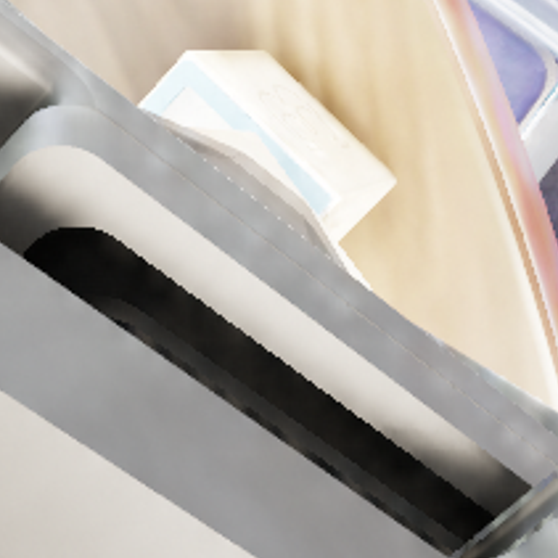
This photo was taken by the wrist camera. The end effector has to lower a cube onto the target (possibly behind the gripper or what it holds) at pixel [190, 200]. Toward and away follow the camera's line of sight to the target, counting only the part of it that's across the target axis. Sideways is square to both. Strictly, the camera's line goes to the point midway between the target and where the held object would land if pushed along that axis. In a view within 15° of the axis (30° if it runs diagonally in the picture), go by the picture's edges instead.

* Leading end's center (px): (239, 289)
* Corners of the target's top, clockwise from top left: (186, 49), (334, 200), (194, 346), (56, 200)
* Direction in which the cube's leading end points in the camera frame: [0.37, -0.06, 0.93]
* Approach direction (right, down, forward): [0.33, -0.16, 0.93]
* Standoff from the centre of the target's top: 4.1 mm
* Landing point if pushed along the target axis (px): (250, 282)
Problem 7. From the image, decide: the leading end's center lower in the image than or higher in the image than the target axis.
Lower
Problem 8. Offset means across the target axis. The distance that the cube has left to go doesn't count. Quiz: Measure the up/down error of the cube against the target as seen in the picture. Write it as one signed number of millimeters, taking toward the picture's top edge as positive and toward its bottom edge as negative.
-13.3 mm
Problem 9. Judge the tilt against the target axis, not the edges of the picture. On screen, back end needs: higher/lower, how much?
Lower, 6°
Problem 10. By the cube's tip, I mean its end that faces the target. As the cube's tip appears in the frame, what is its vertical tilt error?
Tip tilted down
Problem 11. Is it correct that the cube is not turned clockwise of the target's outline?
No
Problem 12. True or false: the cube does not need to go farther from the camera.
False
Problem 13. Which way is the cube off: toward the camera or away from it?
Toward the camera, 2.6 mm.
